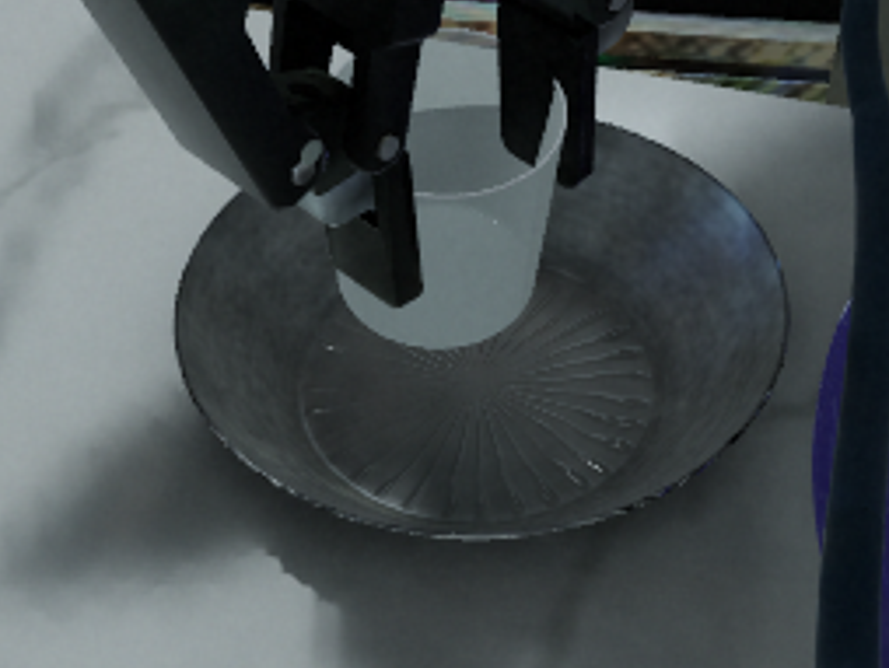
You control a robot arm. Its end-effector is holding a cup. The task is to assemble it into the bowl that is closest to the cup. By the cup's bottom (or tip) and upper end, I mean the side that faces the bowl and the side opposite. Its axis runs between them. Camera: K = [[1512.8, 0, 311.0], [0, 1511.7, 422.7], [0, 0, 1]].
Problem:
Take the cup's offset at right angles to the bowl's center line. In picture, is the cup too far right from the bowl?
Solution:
No

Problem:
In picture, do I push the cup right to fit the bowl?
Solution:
Yes

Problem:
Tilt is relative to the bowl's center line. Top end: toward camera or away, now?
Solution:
toward

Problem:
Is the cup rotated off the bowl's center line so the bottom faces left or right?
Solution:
left
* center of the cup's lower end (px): (435, 274)
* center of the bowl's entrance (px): (474, 292)
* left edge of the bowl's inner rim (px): (179, 301)
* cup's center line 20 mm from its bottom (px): (439, 210)
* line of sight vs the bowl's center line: 46°
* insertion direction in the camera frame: [0.09, 0.66, 0.75]
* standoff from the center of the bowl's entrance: 5.2 mm
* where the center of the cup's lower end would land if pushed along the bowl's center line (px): (436, 291)
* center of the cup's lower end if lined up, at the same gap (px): (474, 275)
